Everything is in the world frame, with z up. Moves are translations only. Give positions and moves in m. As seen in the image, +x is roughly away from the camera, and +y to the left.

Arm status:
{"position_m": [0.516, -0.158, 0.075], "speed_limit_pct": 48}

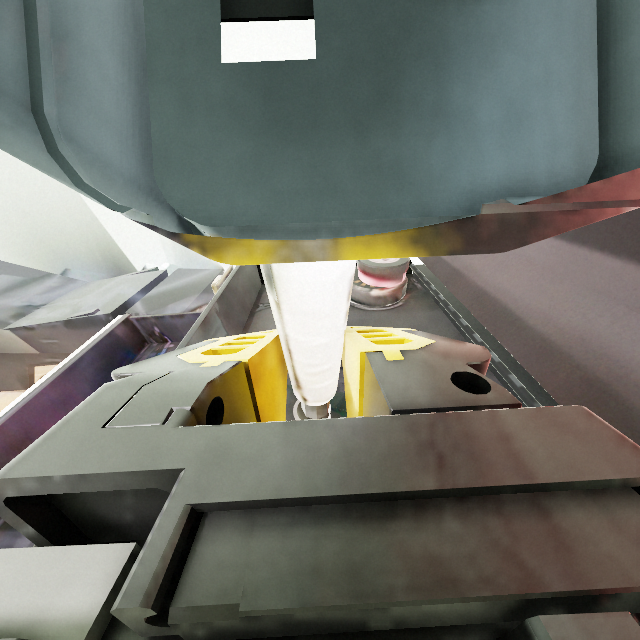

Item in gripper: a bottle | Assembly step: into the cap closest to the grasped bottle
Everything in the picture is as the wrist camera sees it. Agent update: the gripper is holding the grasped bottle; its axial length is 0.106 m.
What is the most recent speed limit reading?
48%

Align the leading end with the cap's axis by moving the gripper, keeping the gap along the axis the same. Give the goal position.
[0.516, -0.155, 0.075]
